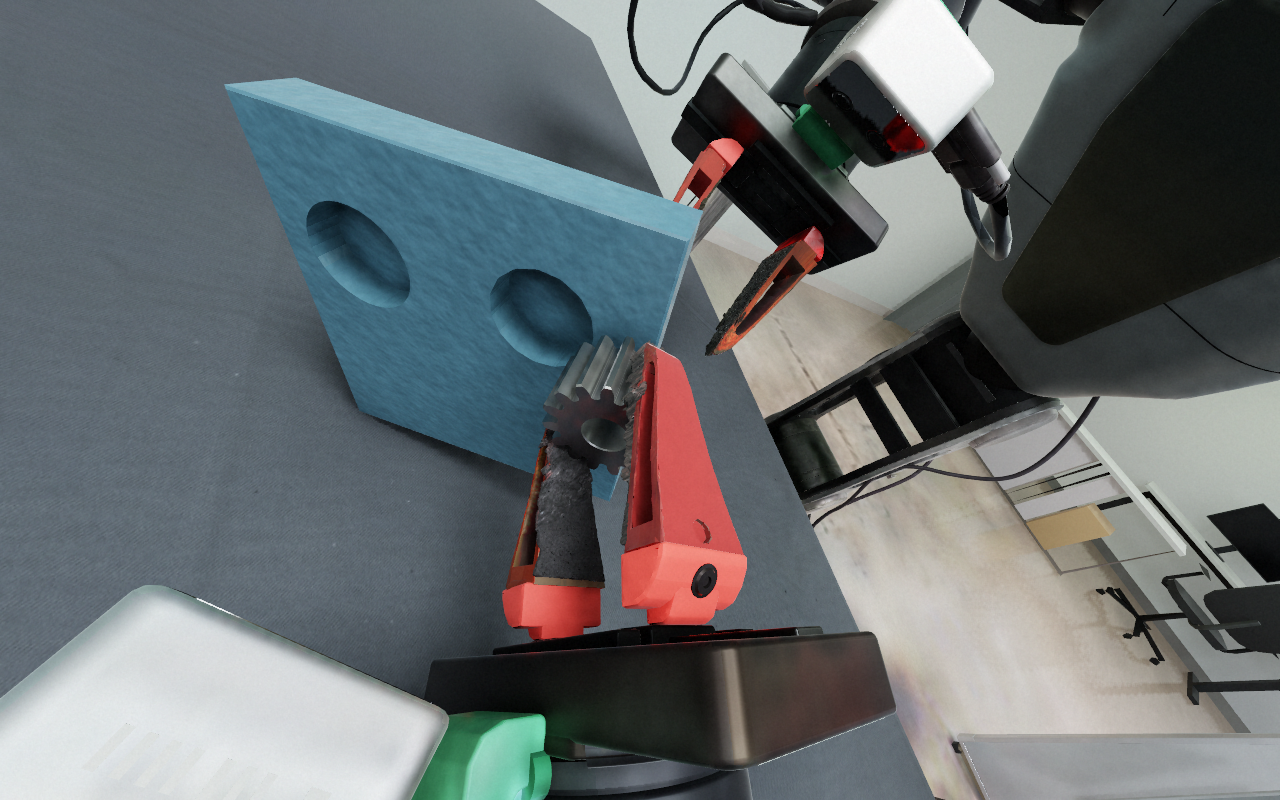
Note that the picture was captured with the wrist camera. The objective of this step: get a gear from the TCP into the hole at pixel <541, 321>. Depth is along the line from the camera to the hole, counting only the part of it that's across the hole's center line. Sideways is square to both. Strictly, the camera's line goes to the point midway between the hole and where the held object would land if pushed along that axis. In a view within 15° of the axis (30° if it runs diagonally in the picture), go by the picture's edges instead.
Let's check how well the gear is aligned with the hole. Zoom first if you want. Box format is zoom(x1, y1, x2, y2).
zoom(420, 0, 920, 500)
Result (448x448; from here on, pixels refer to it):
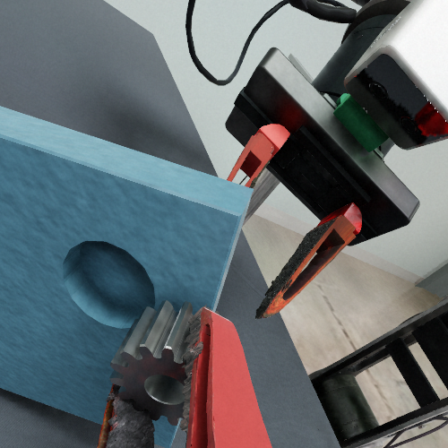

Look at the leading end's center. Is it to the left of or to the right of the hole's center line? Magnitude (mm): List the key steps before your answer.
Leading end at [183, 343], hole at [108, 288]
Gap along the axis ≈ 15.6 mm
Pushed straight in, it lands at [193, 321]
Its miss has a component of 89.5 px right
Scale that way ≈ 2.35 px/mm
Offset = 89.5 / 2.35 = 38.1 mm
Answer: right, 38.1 mm

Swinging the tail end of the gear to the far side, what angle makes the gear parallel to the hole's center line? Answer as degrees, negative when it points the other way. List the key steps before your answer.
If it were straight, the gear would be seen about 43° from end-on
It's seen about 44° from end-on
Its tail end leans 44 - 43 = 1° to the far side, so its leading end points to the near side
Answer: -1

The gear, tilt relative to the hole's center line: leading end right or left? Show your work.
Leading end at [183, 343]
20 mm back along its center line: [169, 379]
If it were straight, that would be at [167, 377]
The difference has a component of 2.7 px right
At about 2.72 px/mm, that's 2.7 / 2.72 = 1.0 mm
Its tail end leans asin(1.0 / 20) = 3° that way, so its leading end points left
Answer: left

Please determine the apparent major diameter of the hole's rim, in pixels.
104 px

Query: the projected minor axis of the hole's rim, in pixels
74 px

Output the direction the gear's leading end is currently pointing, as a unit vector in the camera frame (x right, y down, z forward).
[0.22, -0.68, 0.70]

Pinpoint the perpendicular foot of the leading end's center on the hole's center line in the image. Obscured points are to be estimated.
[91, 308]
